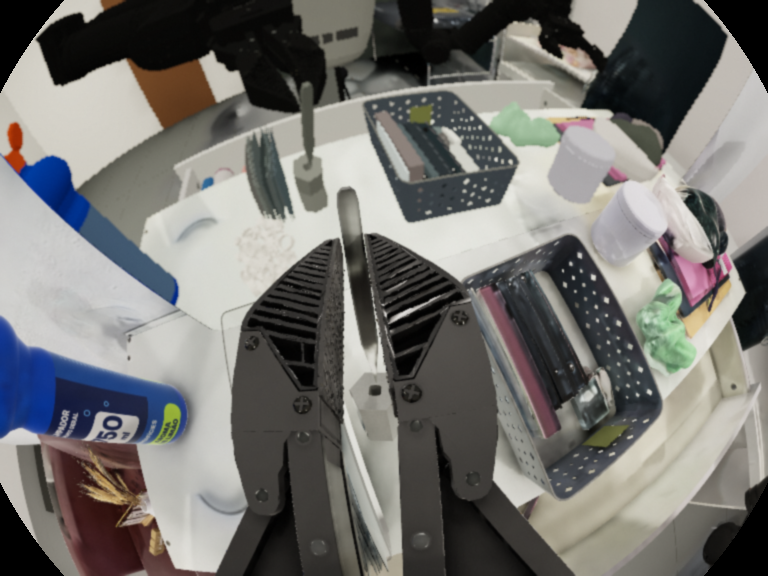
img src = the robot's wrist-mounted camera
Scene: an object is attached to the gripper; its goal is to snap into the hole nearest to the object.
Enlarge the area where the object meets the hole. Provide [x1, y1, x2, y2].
[340, 310, 440, 410]
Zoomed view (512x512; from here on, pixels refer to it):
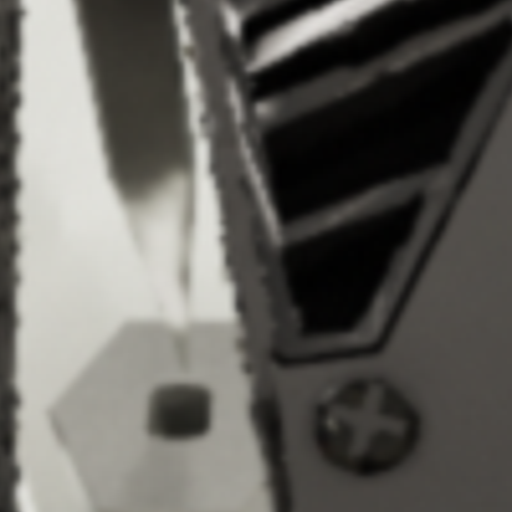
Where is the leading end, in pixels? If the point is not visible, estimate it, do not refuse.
[184, 350]
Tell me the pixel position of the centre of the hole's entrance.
[179, 411]
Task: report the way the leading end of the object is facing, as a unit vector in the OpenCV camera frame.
[0.08, 0.79, 0.61]
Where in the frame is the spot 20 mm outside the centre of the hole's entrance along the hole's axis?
[157, 316]
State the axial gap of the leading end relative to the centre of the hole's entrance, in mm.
9.3 mm
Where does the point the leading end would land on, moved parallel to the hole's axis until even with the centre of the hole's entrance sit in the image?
[193, 393]
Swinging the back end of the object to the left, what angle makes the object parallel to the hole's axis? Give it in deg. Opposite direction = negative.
1
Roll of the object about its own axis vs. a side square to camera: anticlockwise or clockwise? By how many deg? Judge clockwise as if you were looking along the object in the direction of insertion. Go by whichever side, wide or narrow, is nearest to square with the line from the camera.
Hard to tell from this view: somewhere between 29 degrees clockwise and 1 degree clockwise. I'd look again from closer, or from another side.
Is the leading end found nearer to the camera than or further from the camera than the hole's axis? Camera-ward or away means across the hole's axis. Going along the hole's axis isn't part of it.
further
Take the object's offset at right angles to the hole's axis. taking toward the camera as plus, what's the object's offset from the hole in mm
-2.4 mm
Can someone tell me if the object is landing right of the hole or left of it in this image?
It's landing right of it.
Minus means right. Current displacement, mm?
-2.3 mm
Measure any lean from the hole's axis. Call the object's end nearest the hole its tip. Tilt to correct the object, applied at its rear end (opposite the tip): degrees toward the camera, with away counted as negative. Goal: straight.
-2°
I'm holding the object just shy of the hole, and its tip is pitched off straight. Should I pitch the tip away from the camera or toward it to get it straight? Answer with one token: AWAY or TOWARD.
TOWARD
